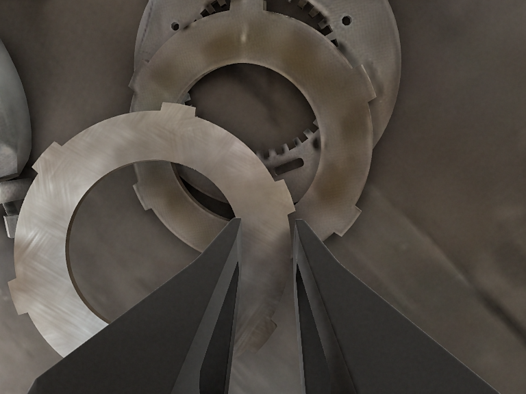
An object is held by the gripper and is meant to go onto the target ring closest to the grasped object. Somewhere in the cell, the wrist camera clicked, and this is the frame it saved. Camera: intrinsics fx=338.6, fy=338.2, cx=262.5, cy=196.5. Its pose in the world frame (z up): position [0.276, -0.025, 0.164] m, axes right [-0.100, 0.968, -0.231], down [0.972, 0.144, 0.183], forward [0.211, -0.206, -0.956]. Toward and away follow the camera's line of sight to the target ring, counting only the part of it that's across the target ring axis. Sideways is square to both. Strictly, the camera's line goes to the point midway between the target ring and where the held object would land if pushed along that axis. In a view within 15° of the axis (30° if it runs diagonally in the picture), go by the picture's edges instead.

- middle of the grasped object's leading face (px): [155, 245]
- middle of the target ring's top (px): [239, 146]
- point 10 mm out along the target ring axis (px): [230, 147]
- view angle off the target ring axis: 17°
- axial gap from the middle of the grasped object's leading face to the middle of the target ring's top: 22 mm
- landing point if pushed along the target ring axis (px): [182, 228]
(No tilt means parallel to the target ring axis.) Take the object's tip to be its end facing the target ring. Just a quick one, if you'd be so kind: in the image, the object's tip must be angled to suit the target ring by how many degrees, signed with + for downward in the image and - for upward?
-8°
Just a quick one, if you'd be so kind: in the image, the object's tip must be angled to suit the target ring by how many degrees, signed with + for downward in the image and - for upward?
-8°
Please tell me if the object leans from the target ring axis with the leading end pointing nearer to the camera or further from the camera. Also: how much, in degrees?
further, 18°
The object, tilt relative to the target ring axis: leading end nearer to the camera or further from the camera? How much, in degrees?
further, 18°
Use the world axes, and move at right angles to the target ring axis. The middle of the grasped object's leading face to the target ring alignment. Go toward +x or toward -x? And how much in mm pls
-x, 37 mm
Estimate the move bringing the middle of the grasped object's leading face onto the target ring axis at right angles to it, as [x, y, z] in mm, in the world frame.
[-36.7, 21.3, 0.0]
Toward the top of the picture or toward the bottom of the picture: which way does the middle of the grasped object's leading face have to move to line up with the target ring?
up
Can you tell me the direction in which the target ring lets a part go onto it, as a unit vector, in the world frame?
[0.00, 0.00, -1.00]
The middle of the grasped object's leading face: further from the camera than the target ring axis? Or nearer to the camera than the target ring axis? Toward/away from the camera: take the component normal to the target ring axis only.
further
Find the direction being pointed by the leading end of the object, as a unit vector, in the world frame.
[0.27, -0.21, -0.94]
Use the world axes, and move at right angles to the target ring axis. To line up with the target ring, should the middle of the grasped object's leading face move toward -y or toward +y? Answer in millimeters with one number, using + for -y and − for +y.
-21
